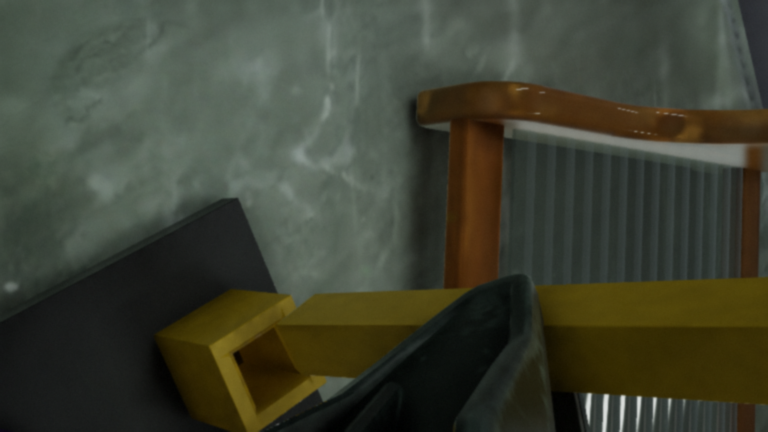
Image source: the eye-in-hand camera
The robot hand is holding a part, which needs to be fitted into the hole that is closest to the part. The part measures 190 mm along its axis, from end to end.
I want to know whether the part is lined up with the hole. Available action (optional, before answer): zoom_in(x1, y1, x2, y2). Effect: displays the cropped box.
zoom_in(140, 142, 430, 432)
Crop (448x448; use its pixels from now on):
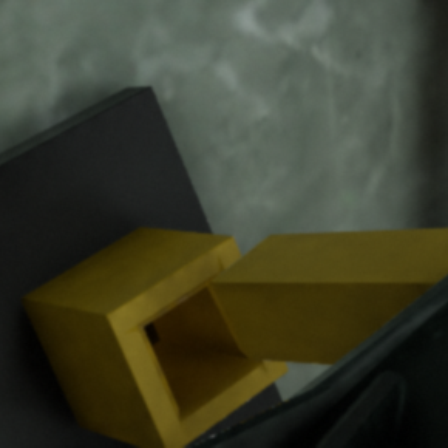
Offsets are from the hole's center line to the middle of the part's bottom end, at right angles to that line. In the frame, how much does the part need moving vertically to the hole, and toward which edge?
9 mm, toward the bottom edge
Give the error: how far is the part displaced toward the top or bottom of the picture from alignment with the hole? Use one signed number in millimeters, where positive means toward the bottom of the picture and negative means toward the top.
-9 mm
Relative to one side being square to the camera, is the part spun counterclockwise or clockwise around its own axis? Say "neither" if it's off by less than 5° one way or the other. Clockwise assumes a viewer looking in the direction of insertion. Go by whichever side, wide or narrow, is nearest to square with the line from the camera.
Counterclockwise
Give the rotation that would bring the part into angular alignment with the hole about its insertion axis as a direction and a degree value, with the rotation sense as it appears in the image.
clockwise 4 deg
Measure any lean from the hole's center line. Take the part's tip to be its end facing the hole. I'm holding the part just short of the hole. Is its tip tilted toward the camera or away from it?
Toward the camera.
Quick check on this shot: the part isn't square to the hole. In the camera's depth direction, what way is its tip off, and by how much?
Toward the camera, 3°
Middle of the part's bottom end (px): (249, 296)
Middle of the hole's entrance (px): (202, 344)
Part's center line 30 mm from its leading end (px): (382, 298)
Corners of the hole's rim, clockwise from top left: (140, 326), (223, 273), (260, 362), (181, 418)
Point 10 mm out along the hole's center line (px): (236, 352)
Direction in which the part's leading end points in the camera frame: [-0.69, 0.08, 0.72]
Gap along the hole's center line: 12 mm
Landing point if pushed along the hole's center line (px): (206, 289)
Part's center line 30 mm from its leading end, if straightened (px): (371, 315)
